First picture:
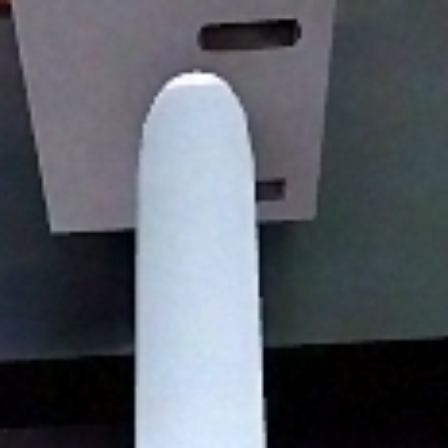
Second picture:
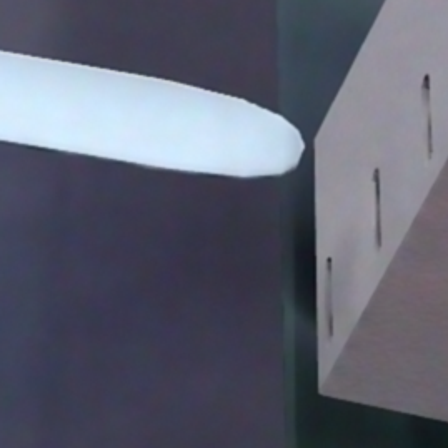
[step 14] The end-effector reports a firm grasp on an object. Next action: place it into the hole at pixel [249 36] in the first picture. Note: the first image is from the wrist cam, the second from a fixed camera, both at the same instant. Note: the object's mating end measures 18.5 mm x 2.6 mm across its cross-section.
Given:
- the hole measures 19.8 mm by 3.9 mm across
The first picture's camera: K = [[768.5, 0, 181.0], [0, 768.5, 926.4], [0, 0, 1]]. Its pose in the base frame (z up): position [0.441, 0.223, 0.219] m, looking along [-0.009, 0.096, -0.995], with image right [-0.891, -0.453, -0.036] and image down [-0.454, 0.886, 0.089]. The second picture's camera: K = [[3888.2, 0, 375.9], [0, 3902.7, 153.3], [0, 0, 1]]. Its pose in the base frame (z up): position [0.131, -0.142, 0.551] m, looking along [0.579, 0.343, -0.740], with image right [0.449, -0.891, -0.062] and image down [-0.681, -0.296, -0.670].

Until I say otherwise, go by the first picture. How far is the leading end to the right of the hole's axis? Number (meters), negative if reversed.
-0.011
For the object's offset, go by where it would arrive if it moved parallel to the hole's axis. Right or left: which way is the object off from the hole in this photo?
It's off to the left.
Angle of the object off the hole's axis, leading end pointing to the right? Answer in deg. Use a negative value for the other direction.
0
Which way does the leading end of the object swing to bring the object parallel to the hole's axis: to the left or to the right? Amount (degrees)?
0°
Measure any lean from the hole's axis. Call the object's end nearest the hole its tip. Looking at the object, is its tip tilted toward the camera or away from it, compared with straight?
toward
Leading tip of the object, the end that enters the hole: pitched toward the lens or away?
Toward the lens
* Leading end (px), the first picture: (193, 80)
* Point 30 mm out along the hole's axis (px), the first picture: (254, 134)
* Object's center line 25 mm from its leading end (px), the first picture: (195, 178)
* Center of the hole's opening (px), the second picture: (376, 213)
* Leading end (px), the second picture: (302, 150)
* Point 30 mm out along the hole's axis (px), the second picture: (207, 175)
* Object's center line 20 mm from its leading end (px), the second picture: (188, 130)
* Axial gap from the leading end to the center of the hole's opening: 0.013 m
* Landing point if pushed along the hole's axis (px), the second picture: (374, 167)
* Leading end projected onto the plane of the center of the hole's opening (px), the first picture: (193, 39)
